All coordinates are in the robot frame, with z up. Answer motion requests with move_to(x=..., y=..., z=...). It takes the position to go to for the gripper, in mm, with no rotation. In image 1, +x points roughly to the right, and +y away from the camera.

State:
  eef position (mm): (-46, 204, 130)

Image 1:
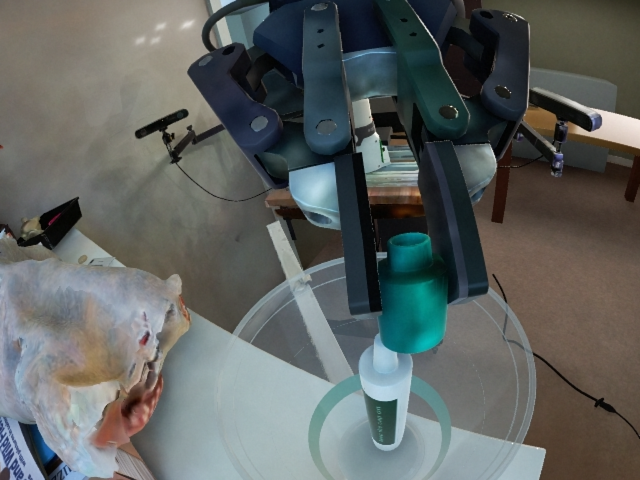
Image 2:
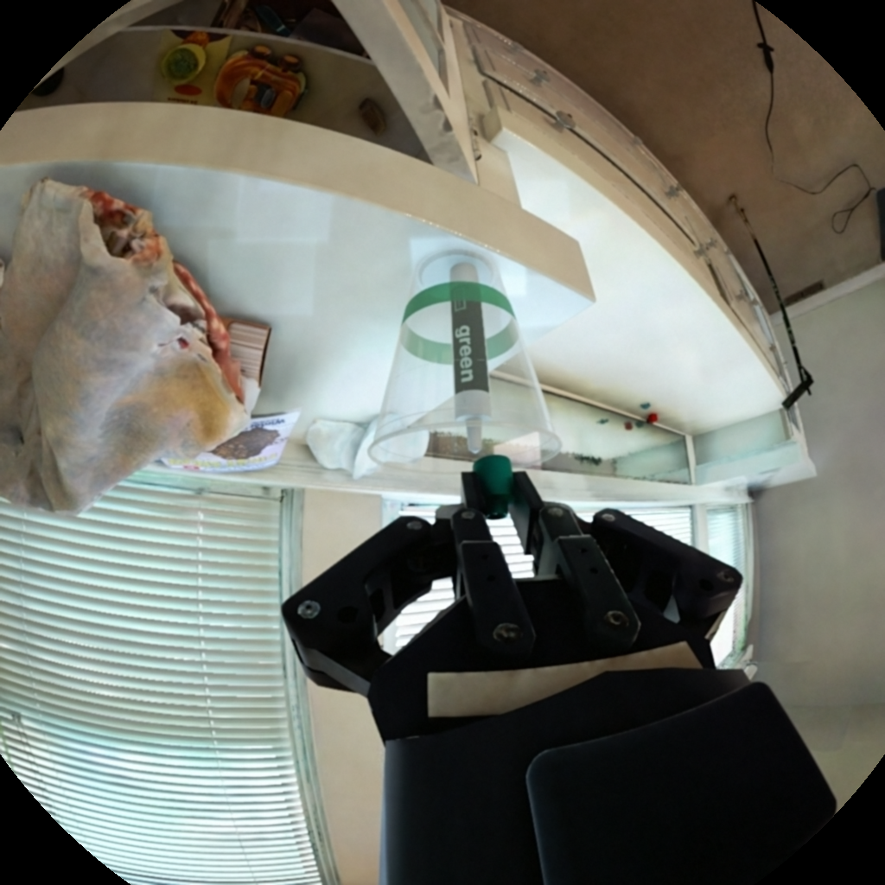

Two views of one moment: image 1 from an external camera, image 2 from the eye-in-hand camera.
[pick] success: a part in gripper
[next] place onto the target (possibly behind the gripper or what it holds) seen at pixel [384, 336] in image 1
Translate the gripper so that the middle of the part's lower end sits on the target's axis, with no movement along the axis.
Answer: move_to(x=-54, y=207, z=130)
